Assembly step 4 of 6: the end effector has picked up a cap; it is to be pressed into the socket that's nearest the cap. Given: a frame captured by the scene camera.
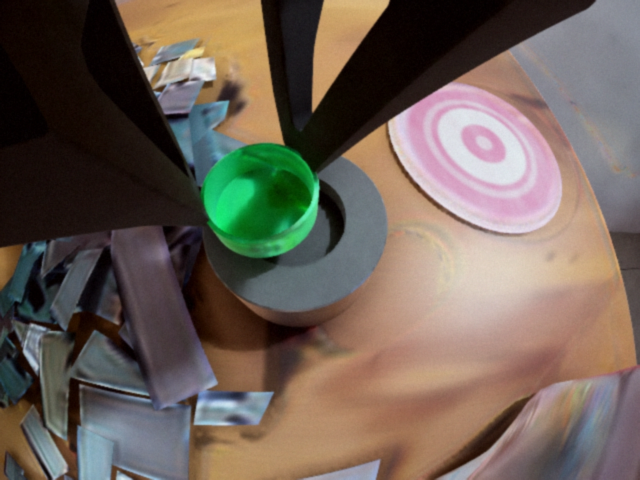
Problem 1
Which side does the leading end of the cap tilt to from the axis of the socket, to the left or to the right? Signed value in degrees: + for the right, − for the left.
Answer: -1
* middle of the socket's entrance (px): (293, 216)
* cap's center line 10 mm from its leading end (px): (258, 189)
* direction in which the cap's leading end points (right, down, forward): [-0.02, 0.41, 0.91]
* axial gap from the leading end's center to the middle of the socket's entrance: 6.8 mm
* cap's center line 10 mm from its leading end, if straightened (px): (257, 189)
